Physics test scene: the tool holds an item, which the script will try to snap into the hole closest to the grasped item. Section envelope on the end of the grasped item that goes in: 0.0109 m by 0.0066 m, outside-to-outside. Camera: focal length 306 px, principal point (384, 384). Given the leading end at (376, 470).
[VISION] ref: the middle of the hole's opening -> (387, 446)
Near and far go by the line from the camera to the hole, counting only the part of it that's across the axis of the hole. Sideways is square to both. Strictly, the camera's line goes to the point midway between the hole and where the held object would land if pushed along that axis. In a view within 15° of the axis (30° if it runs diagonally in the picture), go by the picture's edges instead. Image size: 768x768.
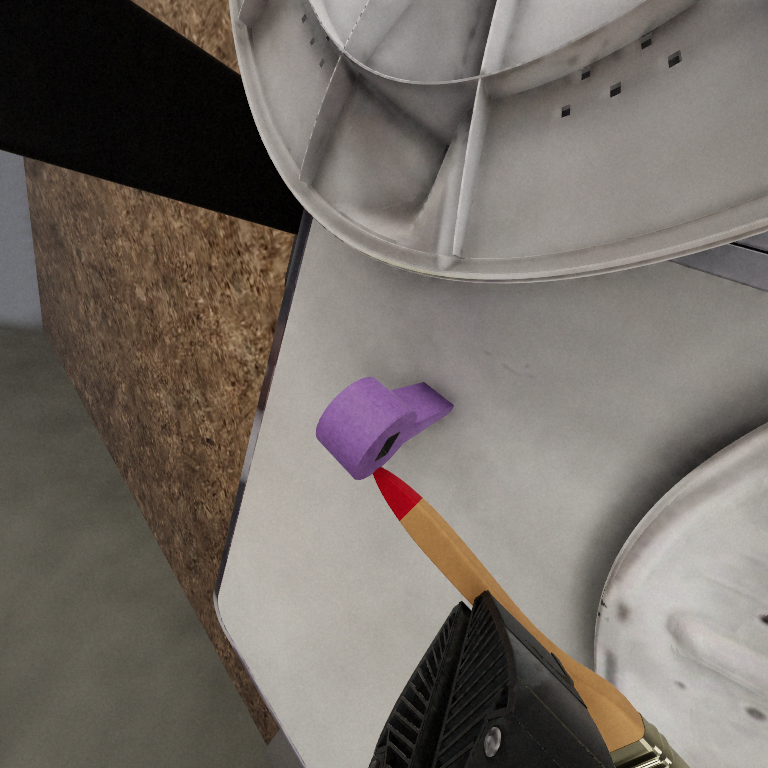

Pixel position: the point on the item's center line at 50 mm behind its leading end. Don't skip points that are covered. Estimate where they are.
(470, 577)
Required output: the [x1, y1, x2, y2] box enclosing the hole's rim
[375, 432, 399, 460]
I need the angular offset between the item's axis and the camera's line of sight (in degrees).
82 degrees
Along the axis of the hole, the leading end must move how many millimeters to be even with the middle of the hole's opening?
3.4 mm
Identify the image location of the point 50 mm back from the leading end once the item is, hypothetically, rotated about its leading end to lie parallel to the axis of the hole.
(478, 572)
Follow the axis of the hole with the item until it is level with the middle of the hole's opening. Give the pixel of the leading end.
(370, 464)
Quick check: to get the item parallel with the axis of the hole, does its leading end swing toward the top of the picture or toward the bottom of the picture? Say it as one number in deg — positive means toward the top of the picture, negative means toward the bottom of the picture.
-4
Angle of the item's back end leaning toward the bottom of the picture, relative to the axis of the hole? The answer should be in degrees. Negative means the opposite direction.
4
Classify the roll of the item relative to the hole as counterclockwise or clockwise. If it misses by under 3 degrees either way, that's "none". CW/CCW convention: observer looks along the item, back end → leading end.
clockwise
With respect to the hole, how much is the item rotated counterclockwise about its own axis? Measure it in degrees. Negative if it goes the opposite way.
-11
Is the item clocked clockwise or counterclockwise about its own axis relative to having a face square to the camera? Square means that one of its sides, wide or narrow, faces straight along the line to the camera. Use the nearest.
counterclockwise
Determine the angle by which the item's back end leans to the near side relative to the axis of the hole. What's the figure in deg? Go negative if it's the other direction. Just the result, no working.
-5
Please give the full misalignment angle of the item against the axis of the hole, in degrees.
7 degrees
